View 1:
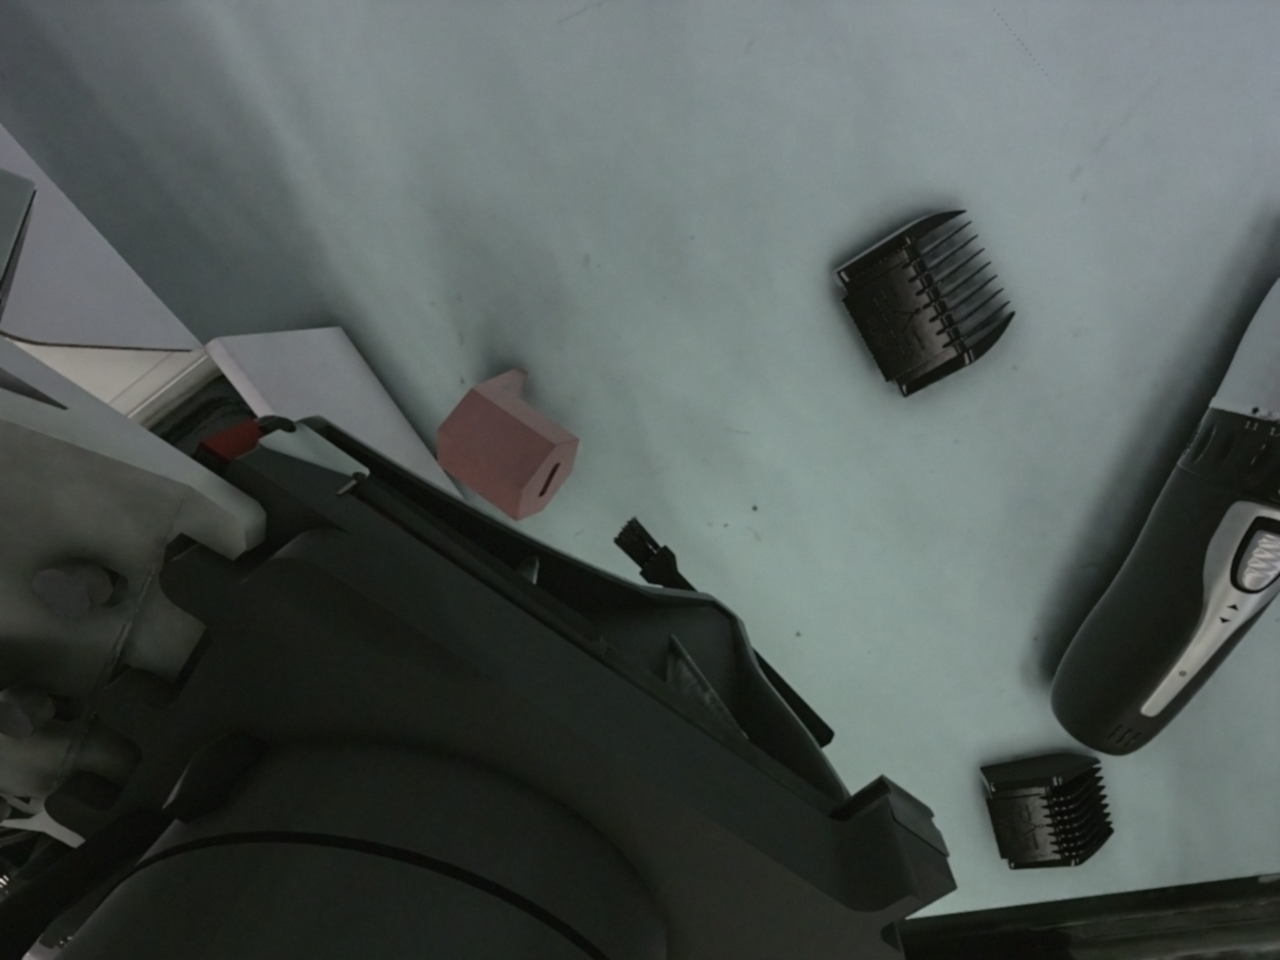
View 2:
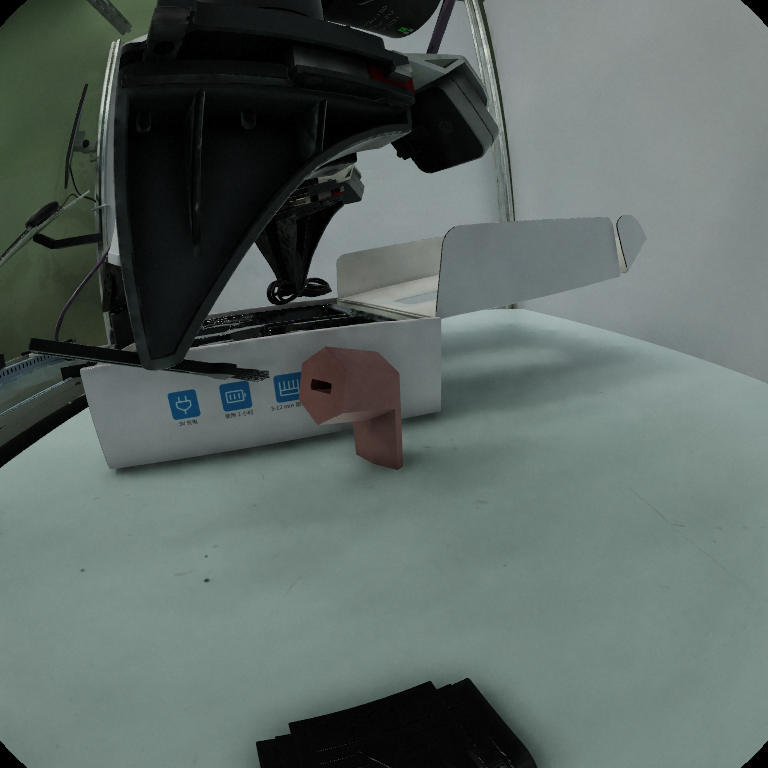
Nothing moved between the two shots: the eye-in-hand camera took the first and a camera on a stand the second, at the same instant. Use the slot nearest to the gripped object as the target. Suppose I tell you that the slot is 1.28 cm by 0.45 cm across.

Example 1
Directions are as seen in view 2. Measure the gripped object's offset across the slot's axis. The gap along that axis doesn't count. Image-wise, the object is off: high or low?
High

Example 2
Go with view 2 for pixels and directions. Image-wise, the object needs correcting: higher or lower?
Lower

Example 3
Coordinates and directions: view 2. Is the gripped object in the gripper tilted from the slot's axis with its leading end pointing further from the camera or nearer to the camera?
nearer

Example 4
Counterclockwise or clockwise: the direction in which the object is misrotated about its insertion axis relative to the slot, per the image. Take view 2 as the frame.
counterclockwise

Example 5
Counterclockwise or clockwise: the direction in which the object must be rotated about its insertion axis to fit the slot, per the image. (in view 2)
clockwise

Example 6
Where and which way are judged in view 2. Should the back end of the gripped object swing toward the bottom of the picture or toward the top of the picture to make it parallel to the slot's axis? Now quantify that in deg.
down, 6°

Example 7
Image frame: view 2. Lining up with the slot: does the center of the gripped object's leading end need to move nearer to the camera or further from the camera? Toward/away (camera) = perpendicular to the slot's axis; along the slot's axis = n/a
further

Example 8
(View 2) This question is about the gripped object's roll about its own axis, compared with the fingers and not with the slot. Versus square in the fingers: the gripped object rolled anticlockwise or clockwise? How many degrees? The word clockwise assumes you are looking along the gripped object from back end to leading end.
anticlockwise, 15°
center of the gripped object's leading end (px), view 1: [621, 527]
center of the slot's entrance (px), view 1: [549, 480]
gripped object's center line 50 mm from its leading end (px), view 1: [745, 657]
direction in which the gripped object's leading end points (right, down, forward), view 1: [-0.69, -0.70, 0.21]
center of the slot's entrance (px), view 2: [320, 386]
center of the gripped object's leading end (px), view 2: [265, 376]
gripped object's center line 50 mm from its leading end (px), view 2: [119, 357]
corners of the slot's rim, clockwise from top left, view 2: [311, 378], [332, 383], [330, 394], [310, 389]
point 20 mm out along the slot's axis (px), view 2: [279, 386]
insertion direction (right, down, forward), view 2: [0.63, 0.00, 0.77]
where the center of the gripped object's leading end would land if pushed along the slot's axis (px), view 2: [325, 377]
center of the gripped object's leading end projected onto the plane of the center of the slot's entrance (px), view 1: [546, 475]
